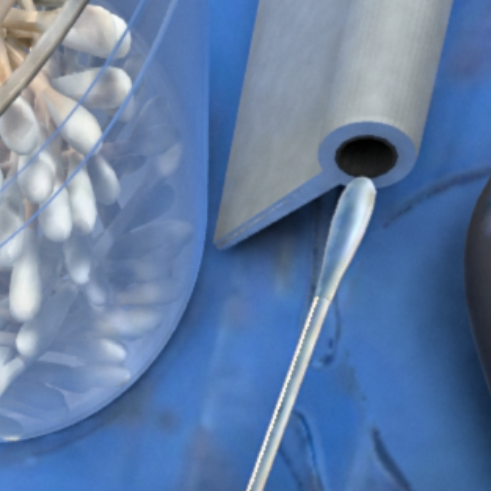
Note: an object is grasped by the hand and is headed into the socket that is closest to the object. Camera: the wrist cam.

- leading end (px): [364, 181]
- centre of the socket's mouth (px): [365, 157]
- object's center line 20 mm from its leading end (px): [308, 338]
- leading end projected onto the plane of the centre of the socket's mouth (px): [375, 131]
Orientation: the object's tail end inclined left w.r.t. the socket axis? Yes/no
yes
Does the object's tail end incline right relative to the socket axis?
no
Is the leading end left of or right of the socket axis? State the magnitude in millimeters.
right, 0.5 mm
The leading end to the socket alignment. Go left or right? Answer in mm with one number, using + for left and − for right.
0.5
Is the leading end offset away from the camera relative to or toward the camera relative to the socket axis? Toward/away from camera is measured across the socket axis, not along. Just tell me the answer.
toward
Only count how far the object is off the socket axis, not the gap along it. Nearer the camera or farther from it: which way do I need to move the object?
Farther from it.
